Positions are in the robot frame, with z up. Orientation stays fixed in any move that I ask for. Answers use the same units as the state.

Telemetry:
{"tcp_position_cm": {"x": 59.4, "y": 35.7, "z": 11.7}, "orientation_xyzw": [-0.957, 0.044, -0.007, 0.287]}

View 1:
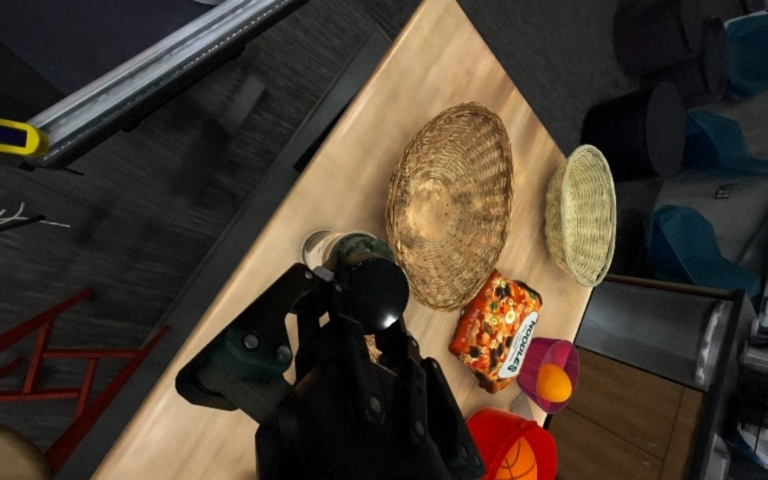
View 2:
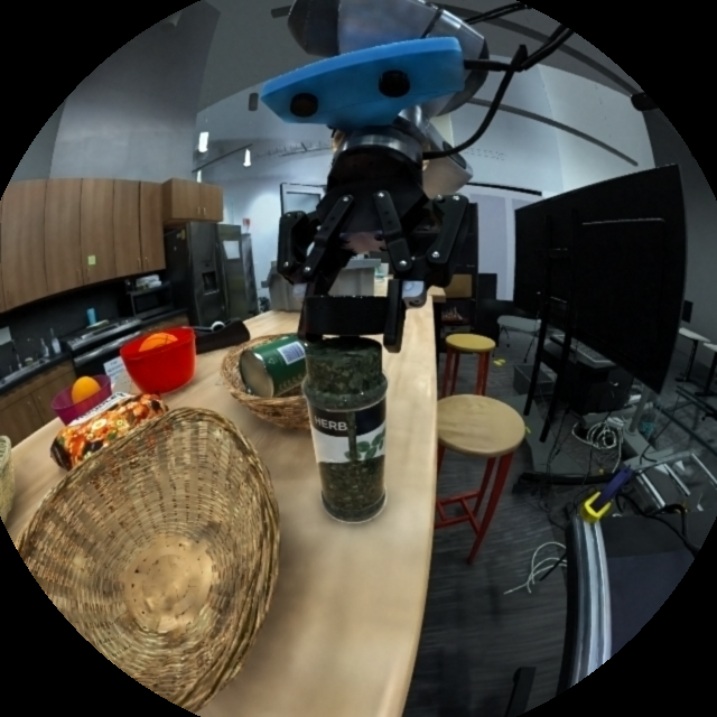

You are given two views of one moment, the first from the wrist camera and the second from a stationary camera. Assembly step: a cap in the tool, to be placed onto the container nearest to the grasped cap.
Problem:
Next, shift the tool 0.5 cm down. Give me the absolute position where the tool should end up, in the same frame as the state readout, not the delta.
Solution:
{"x": 59.4, "y": 35.7, "z": 11.2}
